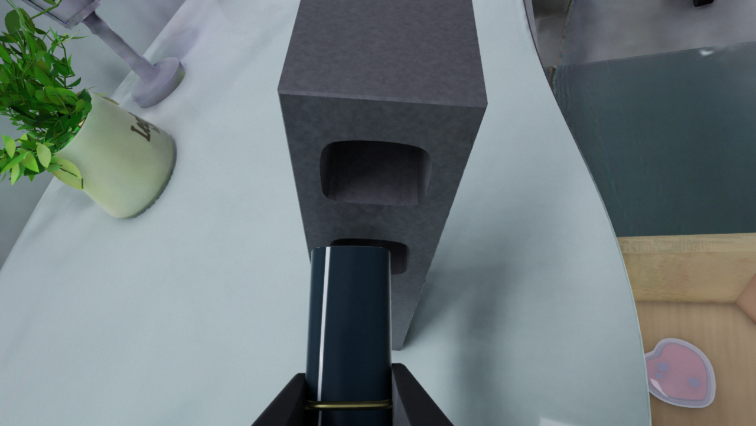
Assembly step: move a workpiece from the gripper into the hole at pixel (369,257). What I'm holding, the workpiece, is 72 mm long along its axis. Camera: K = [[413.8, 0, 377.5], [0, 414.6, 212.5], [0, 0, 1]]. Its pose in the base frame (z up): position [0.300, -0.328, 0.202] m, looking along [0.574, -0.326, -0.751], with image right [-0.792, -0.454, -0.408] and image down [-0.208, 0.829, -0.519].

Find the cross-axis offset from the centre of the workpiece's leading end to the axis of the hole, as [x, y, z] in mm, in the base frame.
[1.4, 0.7, -14.3]
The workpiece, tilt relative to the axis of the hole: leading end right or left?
Left
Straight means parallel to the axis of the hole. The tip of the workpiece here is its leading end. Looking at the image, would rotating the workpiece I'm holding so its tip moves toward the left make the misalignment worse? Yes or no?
Yes
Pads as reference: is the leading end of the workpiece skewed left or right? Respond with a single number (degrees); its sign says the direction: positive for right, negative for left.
0
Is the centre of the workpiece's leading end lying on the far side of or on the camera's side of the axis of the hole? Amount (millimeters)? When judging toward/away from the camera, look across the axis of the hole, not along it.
13.3 mm to the camera's side
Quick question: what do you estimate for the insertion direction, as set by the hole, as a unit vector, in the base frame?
[0.46, -0.89, 0.00]
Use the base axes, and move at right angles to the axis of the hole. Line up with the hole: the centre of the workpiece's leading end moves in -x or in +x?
+x
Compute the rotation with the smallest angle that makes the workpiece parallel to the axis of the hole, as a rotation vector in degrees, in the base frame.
[13, 7, 4]
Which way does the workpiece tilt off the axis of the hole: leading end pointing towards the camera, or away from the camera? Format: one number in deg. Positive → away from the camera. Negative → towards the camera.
-14
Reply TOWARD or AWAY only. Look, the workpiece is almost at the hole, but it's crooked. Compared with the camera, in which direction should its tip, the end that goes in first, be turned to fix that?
AWAY
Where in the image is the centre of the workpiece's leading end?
[351, 253]
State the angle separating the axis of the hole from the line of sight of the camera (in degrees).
63
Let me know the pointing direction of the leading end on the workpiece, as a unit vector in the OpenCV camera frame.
[0.00, -0.95, 0.33]
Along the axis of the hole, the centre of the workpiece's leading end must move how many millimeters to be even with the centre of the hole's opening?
6.1 mm
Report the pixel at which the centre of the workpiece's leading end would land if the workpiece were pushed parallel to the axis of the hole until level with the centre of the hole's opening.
[352, 234]
